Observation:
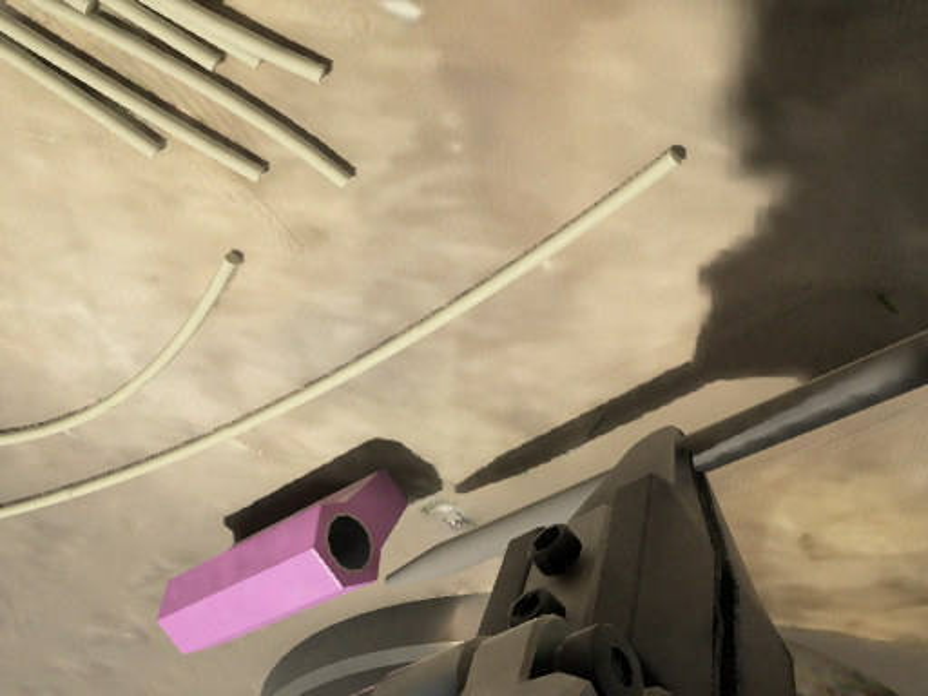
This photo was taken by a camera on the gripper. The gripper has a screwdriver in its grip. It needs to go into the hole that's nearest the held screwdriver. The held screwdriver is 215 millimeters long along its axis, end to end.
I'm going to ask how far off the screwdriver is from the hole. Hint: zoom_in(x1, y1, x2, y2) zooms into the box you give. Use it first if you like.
zoom_in(290, 480, 490, 680)
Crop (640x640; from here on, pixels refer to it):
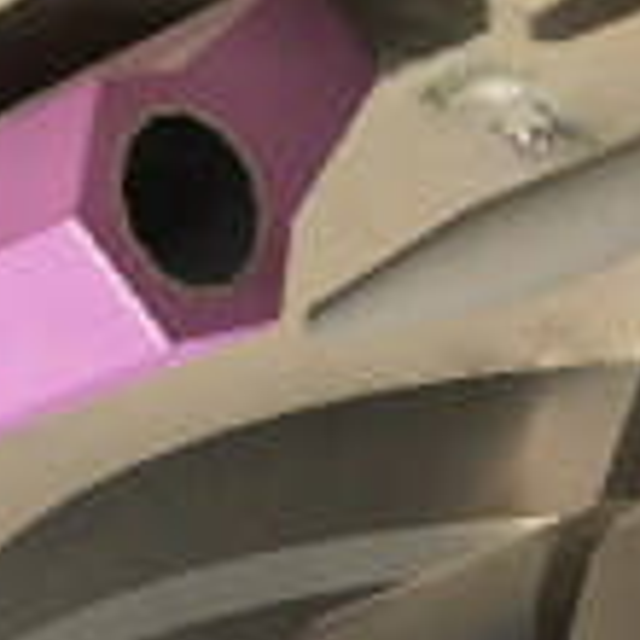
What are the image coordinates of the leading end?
(318, 326)
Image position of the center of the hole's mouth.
(191, 199)
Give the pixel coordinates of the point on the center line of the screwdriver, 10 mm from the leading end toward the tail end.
(437, 277)
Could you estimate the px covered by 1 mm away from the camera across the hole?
12.7
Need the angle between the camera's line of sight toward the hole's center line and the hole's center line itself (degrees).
45
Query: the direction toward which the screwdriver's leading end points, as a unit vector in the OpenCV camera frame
[-0.71, 0.43, 0.56]
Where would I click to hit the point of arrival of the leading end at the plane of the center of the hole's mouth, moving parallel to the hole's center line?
(308, 331)
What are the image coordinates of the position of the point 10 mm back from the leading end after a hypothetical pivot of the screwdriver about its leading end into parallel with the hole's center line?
(442, 277)
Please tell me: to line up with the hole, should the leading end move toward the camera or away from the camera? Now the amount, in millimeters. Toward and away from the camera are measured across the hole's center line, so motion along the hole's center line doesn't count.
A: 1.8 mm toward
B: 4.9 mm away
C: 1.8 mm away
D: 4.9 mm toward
D
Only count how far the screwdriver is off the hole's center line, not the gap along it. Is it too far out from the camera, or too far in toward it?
Too far out from the camera, 4.9 mm.
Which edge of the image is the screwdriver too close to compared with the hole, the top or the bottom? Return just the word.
bottom
